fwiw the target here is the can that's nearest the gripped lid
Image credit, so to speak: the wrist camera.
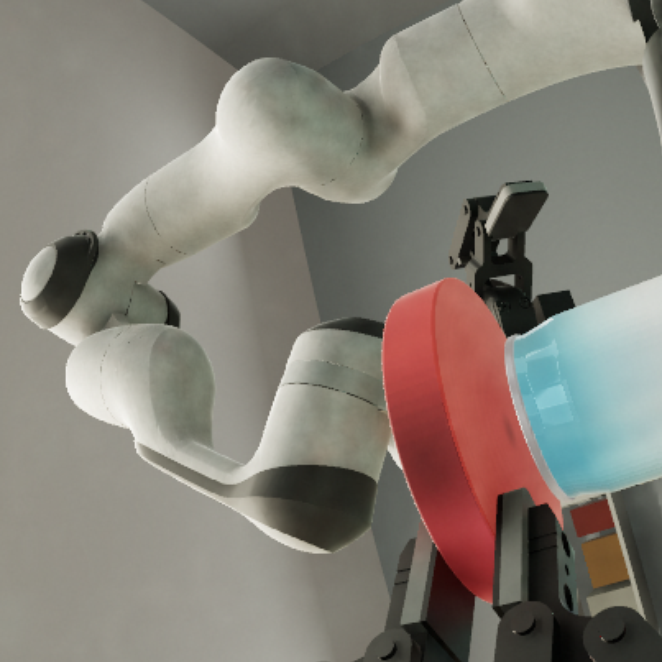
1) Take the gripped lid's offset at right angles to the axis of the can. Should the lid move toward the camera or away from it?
toward
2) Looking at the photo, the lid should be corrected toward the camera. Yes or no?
Yes
